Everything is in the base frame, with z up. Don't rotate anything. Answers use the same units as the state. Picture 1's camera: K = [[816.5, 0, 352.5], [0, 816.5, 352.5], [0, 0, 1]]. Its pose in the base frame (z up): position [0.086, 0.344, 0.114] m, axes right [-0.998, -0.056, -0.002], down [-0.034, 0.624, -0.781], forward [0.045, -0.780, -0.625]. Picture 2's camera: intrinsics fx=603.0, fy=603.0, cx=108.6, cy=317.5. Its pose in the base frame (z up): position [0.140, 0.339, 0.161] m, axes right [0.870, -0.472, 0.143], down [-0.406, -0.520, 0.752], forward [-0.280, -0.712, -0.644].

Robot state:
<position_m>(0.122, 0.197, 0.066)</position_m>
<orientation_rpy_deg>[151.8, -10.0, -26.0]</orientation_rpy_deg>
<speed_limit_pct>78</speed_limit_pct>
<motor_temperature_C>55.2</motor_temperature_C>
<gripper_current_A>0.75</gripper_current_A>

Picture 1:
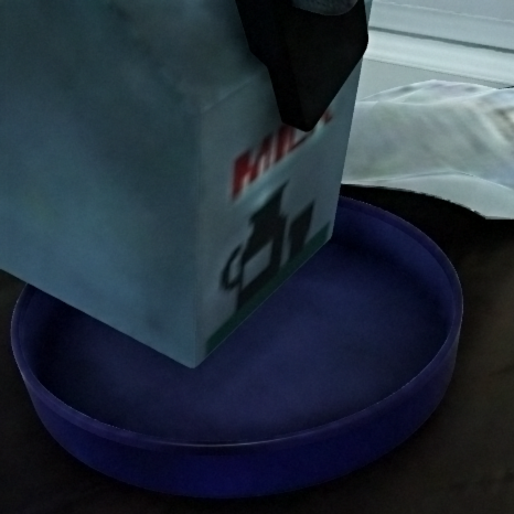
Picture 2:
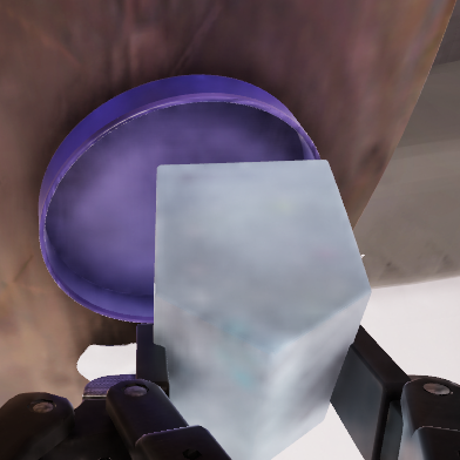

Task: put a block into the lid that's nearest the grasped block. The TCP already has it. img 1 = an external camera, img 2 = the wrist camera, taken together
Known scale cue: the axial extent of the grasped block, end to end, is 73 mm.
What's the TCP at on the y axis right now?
0.197
